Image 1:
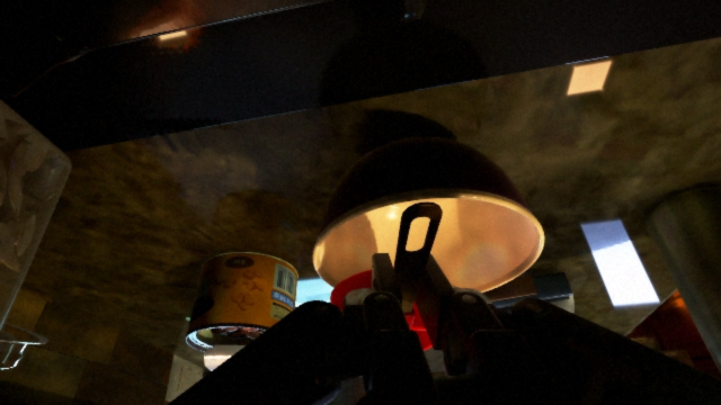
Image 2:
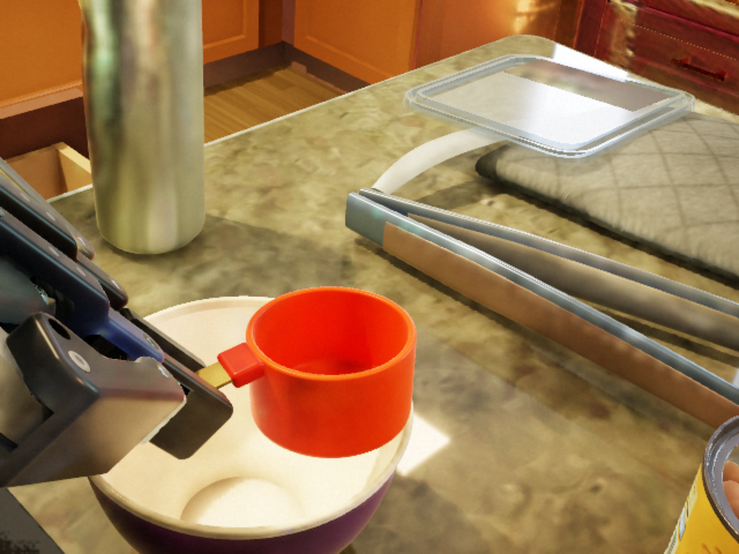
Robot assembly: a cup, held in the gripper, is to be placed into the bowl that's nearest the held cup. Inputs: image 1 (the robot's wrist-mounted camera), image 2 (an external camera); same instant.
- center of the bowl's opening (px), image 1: [425, 262]
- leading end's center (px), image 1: [377, 286]
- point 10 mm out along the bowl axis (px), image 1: [427, 280]
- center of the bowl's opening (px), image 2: [245, 397]
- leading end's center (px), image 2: [331, 411]
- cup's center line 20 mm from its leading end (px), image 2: [331, 360]
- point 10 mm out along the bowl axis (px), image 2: [245, 374]
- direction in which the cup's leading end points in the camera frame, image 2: [-0.02, 0.87, 0.50]
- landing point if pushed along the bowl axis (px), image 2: [330, 421]
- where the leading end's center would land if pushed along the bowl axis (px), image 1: [377, 279]

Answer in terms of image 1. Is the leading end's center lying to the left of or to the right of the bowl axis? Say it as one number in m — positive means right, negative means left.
-0.026

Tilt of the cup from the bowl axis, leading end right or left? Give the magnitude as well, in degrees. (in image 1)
7° left

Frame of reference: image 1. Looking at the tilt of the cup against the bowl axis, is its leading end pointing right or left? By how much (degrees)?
7° left

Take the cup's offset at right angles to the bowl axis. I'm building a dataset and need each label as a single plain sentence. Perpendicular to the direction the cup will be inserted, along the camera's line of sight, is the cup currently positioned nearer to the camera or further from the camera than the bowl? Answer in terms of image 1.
It is positioned further from the camera.

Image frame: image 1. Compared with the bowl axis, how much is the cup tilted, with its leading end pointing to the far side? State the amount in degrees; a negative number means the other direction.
-1
